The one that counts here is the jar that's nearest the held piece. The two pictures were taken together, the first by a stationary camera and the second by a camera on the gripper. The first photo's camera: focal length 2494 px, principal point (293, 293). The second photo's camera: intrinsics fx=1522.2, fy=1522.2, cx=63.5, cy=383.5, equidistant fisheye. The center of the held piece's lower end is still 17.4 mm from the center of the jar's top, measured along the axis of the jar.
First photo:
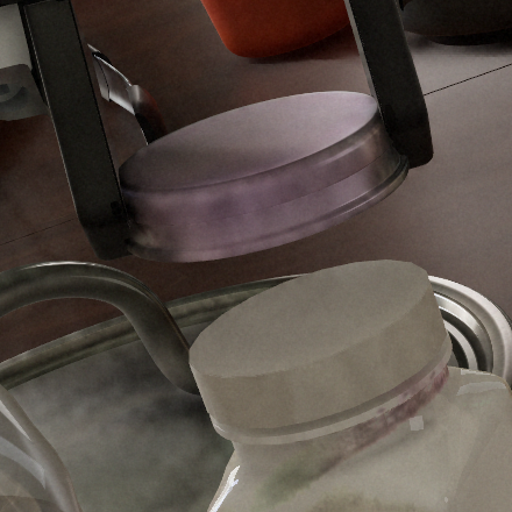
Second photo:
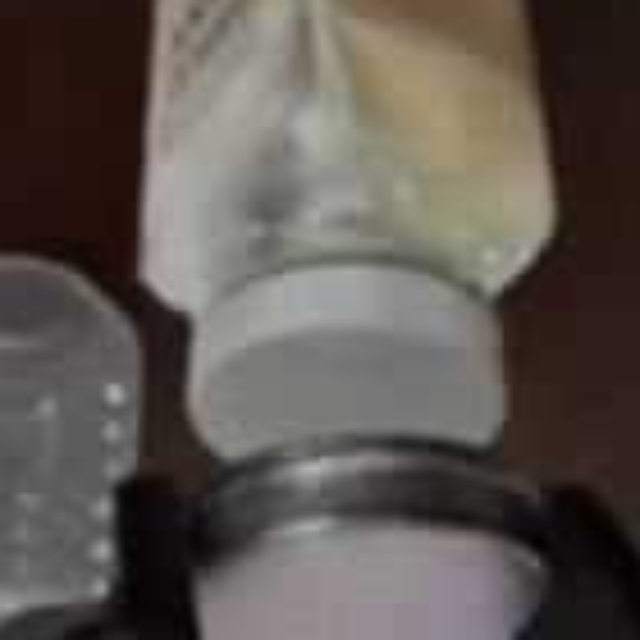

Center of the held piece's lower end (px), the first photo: (267, 205)
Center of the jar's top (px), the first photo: (308, 316)
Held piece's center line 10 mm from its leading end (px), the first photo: (248, 144)
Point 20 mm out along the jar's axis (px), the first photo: (265, 197)
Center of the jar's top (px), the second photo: (348, 414)
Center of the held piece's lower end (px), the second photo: (353, 527)
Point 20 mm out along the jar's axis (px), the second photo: (349, 564)
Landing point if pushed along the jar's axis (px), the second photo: (352, 395)
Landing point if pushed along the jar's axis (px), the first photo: (304, 307)
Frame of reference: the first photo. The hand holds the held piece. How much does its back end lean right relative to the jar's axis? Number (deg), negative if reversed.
+3
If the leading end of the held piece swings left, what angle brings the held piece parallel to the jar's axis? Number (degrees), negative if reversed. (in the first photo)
-3
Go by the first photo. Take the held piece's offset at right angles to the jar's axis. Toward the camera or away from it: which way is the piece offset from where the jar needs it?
Away
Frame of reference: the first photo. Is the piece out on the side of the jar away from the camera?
Yes
